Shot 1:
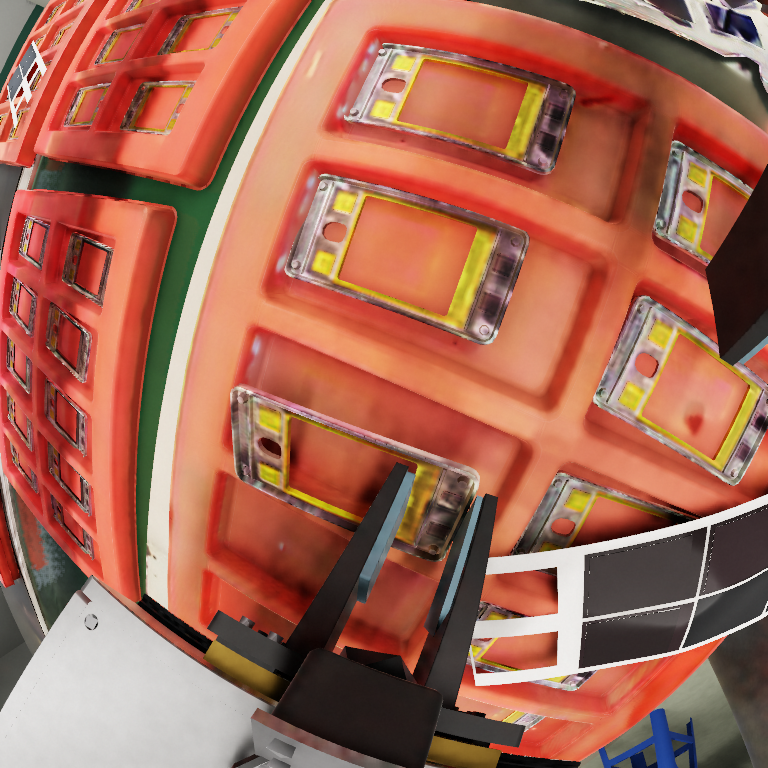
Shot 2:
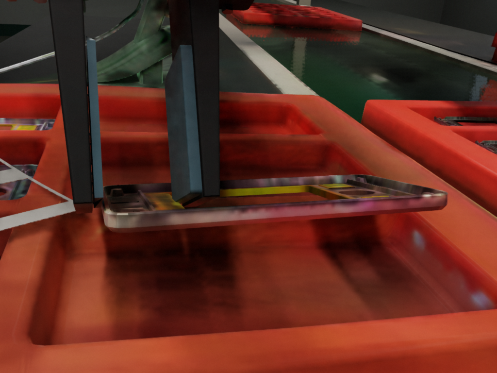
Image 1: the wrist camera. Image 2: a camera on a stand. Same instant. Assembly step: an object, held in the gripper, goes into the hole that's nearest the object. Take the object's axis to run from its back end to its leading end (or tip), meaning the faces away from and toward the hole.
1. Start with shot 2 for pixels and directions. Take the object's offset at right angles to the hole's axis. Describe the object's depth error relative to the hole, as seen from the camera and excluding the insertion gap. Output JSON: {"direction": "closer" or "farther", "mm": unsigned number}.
{"direction": "farther", "mm": 4.7}
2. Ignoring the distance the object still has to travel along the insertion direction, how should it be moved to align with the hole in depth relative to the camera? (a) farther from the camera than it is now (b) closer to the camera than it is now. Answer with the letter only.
b
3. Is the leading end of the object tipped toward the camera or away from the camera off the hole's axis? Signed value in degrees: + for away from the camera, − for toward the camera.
-15
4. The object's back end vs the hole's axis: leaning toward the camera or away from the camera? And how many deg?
15 degrees away
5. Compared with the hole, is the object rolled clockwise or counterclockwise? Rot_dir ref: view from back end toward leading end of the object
counterclockwise
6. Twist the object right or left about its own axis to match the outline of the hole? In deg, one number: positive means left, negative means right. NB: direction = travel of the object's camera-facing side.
+5
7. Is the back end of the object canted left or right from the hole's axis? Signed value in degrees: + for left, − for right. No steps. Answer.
+5
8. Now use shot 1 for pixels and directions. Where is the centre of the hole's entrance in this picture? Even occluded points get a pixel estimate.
(359,451)
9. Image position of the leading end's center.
(340,473)
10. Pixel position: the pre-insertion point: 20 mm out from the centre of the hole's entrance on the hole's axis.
(342,469)
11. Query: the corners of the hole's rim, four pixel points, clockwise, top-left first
(254,321), (541,445), (468,572), (222,449)
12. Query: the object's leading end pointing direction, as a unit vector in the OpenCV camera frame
[0.33, -0.41, 0.85]
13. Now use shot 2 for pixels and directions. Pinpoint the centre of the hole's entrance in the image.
(263,256)
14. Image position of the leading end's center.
(267,205)
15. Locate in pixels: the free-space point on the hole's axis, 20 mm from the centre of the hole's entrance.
(269,196)
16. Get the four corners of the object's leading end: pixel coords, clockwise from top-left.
(99,200), (364,186), (455,209), (106,235)
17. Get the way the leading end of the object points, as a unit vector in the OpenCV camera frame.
[0.00, 0.99, 0.14]
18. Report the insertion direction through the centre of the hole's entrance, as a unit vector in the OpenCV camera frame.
[-0.07, 0.91, 0.40]
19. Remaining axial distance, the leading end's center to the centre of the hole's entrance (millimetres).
15.1 mm
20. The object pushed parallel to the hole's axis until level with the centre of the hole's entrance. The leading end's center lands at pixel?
(263,248)
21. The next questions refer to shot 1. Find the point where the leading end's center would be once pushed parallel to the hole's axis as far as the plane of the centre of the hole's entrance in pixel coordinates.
(354,460)
